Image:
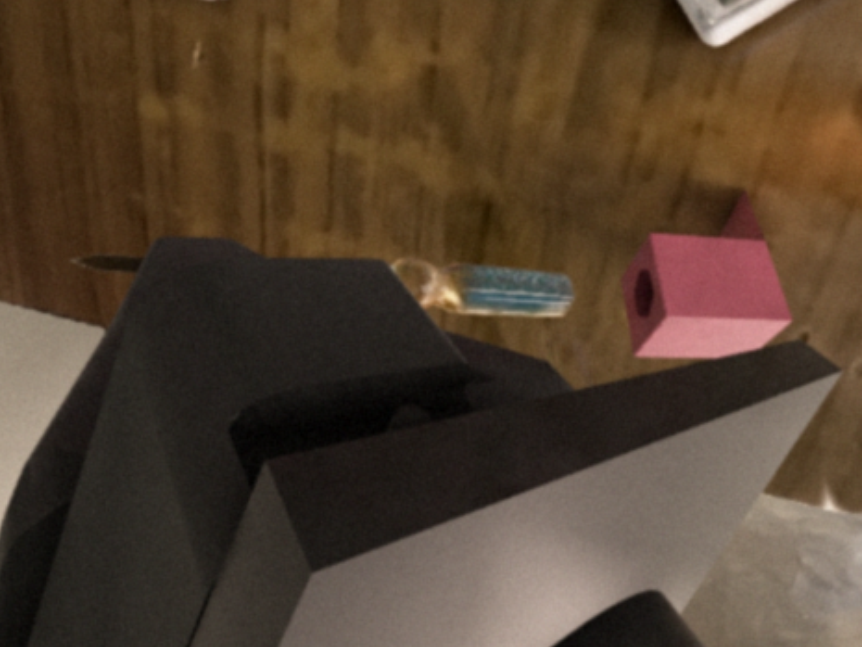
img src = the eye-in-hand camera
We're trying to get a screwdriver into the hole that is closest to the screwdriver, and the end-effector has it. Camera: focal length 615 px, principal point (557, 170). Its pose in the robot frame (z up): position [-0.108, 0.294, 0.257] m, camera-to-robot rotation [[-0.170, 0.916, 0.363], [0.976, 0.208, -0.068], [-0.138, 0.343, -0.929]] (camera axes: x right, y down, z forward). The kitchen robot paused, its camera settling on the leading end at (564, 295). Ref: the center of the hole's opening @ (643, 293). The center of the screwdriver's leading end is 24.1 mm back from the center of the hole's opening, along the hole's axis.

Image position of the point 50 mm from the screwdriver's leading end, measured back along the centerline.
(414, 284)
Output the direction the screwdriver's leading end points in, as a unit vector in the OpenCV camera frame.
[0.74, 0.18, 0.64]
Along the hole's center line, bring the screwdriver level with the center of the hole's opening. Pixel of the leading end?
(640, 298)
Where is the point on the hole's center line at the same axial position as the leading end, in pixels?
(566, 290)
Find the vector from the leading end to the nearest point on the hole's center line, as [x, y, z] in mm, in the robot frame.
[-2.4, 0.3, 0.9]
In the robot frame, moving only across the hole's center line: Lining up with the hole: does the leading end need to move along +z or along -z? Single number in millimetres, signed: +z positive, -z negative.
0.9
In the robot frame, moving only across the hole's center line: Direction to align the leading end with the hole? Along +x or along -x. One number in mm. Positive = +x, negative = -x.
-2.4
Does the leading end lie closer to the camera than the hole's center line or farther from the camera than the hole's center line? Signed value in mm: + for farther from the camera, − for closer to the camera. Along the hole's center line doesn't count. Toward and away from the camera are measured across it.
2.1
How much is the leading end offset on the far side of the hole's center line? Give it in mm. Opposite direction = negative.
2.1
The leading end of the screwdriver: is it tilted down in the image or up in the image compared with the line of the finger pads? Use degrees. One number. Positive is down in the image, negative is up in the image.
0
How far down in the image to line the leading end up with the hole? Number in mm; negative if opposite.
-1.5
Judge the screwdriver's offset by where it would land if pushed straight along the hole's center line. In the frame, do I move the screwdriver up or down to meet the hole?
up
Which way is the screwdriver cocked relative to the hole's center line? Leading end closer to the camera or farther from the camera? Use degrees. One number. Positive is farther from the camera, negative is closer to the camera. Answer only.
28
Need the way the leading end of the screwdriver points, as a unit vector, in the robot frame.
[0.27, 0.72, -0.64]
